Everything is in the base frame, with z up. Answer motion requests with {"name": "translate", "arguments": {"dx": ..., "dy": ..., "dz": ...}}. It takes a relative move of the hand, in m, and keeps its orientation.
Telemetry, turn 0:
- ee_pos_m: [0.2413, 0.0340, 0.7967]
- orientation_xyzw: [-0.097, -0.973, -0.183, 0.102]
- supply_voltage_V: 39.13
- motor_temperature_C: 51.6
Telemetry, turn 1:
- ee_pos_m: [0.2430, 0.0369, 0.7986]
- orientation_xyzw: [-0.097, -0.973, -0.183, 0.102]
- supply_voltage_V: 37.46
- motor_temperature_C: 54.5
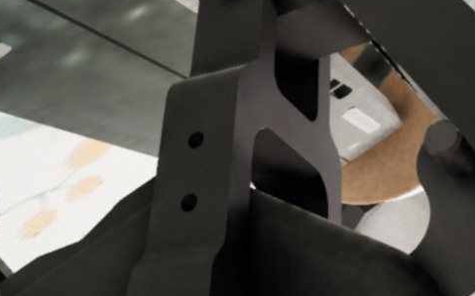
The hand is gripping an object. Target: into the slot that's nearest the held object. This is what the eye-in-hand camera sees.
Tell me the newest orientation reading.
[-0.097, -0.973, -0.183, 0.102]
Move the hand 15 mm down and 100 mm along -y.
{"name": "translate", "arguments": {"dx": 0.0000, "dy": -0.1000, "dz": -0.0150}}
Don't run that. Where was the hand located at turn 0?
[0.2413, 0.0340, 0.7967]
